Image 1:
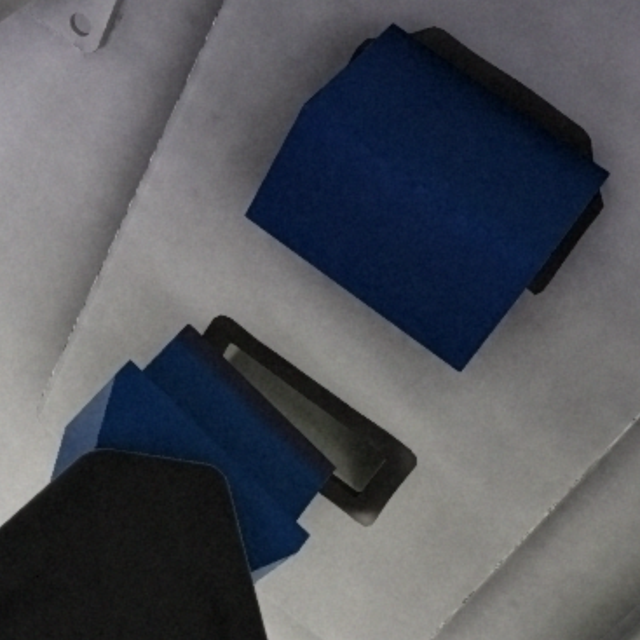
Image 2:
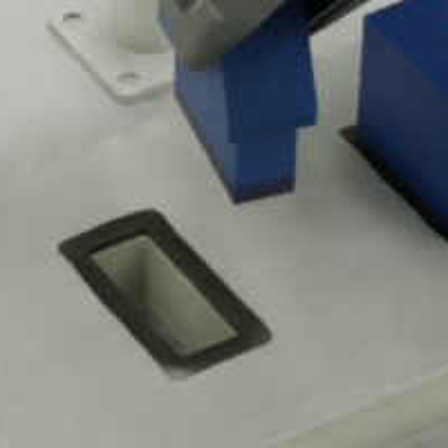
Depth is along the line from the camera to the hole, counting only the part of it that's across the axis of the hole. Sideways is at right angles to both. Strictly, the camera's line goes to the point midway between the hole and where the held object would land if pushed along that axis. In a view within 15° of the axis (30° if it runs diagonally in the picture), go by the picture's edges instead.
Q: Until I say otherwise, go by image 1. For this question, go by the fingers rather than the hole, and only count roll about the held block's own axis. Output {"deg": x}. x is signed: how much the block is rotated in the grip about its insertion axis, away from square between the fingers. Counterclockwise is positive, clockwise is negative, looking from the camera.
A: {"deg": -5.9}
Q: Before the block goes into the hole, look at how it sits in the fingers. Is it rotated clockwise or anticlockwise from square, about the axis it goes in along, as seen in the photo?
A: It's rotated clockwise from square.
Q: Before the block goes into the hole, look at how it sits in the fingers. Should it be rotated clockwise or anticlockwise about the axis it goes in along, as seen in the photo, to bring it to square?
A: It should be rotated anticlockwise.
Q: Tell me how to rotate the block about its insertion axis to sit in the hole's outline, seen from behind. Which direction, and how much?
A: Counterclockwise, 11.6 degrees
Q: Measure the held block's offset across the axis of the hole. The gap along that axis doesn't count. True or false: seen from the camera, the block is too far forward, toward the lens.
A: True
